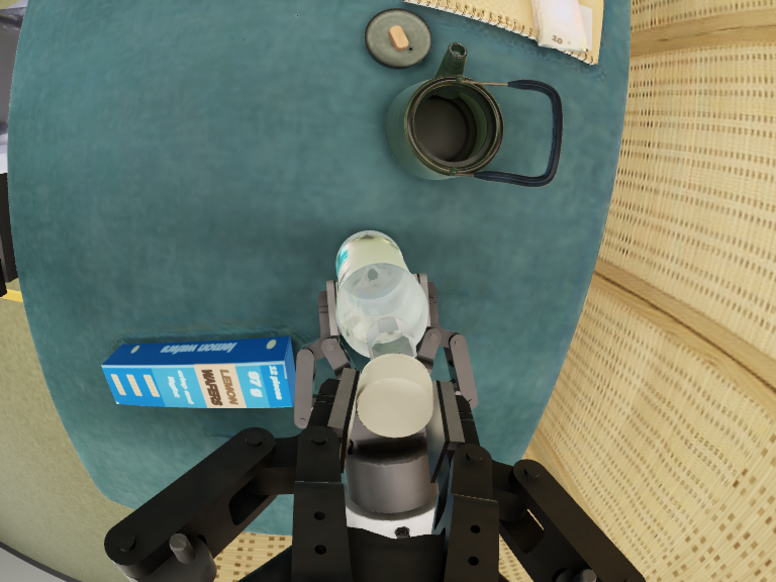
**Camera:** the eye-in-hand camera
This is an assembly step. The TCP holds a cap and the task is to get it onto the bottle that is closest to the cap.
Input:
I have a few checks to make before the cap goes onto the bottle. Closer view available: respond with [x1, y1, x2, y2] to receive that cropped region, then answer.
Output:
[300, 290, 450, 440]
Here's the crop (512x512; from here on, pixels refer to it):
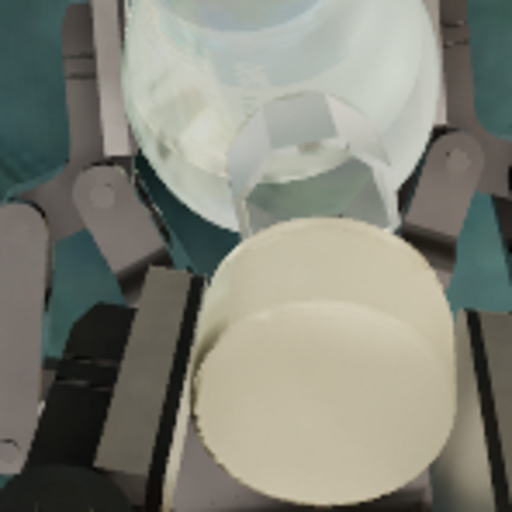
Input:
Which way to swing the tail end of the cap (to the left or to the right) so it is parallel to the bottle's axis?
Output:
right
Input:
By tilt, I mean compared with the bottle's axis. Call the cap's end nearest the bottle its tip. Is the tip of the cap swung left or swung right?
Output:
It's swung right.
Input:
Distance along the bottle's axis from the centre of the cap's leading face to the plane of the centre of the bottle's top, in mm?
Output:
32.1 mm
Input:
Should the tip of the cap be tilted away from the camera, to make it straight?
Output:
No
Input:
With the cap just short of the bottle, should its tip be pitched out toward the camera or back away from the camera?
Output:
Out toward the camera
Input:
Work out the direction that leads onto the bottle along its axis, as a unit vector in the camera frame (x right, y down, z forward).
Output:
[-0.13, -0.36, 0.92]
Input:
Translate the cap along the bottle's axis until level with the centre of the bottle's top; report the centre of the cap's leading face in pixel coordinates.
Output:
(293, 190)
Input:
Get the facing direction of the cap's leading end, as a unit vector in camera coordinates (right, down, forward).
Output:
[0.04, -0.35, 0.94]
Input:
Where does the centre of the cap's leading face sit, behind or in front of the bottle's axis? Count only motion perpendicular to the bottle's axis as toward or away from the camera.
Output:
in front
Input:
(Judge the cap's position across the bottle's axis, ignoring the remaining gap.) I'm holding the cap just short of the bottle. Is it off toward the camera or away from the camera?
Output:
It's off toward the camera.
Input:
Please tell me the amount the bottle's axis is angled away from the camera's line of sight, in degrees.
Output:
32
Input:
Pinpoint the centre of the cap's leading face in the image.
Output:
(325, 318)
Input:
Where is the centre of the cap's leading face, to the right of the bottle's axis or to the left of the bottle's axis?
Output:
left
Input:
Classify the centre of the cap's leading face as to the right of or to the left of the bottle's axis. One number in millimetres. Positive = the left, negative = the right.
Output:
2.7
